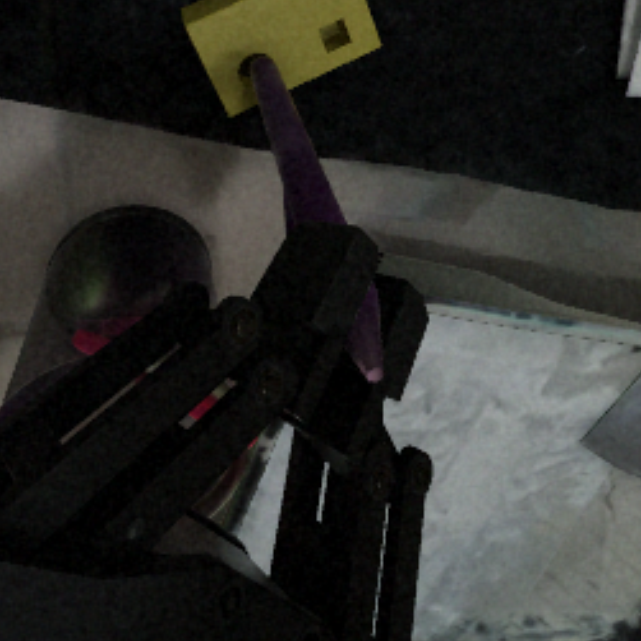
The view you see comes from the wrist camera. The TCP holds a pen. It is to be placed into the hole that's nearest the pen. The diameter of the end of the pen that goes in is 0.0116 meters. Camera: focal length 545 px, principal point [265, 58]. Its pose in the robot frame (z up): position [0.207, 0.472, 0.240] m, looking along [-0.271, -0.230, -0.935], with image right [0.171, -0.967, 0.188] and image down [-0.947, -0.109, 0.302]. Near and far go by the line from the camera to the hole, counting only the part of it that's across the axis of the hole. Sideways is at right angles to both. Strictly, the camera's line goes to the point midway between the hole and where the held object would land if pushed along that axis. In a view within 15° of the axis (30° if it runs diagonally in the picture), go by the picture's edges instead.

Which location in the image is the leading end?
[262, 67]
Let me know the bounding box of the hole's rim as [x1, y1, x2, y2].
[238, 53, 276, 90]
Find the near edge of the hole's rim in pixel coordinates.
[248, 55]
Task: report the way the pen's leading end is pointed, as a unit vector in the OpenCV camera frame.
[-0.12, -0.34, 0.93]
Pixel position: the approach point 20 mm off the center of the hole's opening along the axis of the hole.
[266, 89]
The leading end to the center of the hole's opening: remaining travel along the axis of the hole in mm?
Unclear from this far: probably 0 to 9 mm. A closer look would help.
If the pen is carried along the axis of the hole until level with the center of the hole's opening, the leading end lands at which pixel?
[262, 66]
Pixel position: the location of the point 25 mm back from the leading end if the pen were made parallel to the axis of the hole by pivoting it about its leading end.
[275, 89]
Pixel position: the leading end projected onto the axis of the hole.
[258, 73]
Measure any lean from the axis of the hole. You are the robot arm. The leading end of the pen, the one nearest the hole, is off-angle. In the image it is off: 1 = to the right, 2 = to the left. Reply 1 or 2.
1
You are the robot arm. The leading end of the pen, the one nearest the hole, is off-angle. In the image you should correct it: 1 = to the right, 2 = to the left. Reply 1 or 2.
2
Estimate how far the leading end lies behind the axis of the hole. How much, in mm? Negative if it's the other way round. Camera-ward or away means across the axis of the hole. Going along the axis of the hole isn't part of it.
-1.2
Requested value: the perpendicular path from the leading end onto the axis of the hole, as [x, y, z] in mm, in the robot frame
[-2.6, 1.4, 0.0]
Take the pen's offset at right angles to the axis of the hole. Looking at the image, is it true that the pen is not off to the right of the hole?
No
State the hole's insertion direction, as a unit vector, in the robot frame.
[0.00, 0.00, -1.00]
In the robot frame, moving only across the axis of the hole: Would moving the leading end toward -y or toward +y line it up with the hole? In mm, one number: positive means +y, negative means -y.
+1.4
